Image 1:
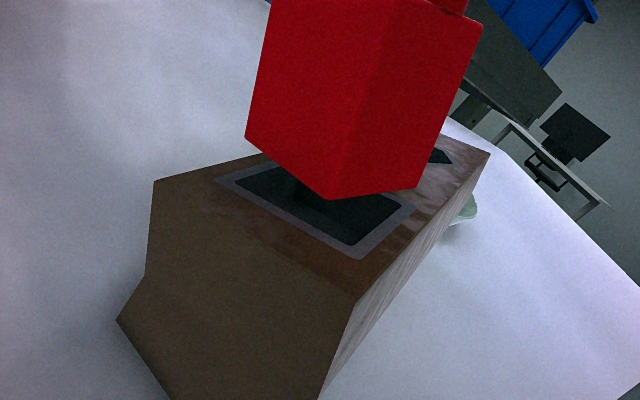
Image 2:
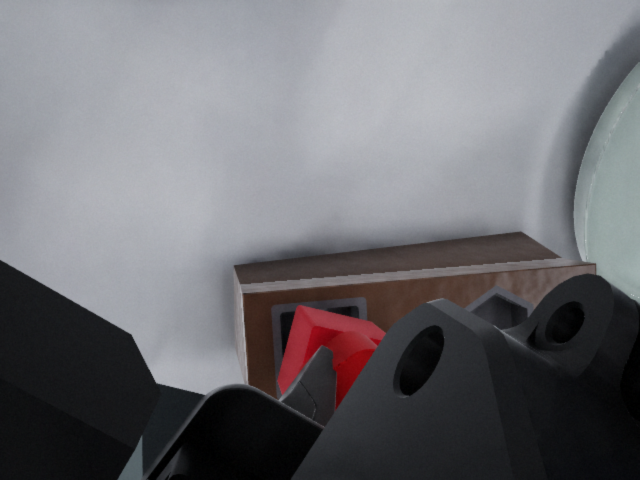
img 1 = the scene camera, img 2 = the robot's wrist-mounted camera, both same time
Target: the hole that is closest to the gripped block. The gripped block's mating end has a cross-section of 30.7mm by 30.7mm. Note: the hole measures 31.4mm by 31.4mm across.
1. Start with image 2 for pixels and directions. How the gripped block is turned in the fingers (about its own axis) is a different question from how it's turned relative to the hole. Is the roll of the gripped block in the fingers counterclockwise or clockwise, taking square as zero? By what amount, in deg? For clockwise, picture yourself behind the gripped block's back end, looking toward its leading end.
Counterclockwise, 18.3 degrees
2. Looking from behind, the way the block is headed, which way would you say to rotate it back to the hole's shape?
Counterclockwise.
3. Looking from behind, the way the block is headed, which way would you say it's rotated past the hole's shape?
Clockwise.
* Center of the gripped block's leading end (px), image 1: (331, 162)
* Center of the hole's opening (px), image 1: (324, 194)
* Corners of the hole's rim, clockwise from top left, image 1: (231, 181), (305, 158), (403, 205), (351, 247)
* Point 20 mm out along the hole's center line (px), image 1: (348, 115)
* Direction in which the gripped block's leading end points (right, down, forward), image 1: [-0.27, 0.87, 0.42]
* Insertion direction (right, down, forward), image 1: [-0.26, 0.87, 0.42]
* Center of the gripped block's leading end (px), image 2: (325, 352)
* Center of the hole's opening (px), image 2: (321, 348)
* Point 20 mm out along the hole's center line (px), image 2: (331, 362)
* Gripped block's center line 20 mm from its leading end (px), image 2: (336, 367)
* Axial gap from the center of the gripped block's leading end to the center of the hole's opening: 8 mm
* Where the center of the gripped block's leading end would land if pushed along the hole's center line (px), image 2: (321, 346)
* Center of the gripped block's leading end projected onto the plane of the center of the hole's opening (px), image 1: (321, 193)
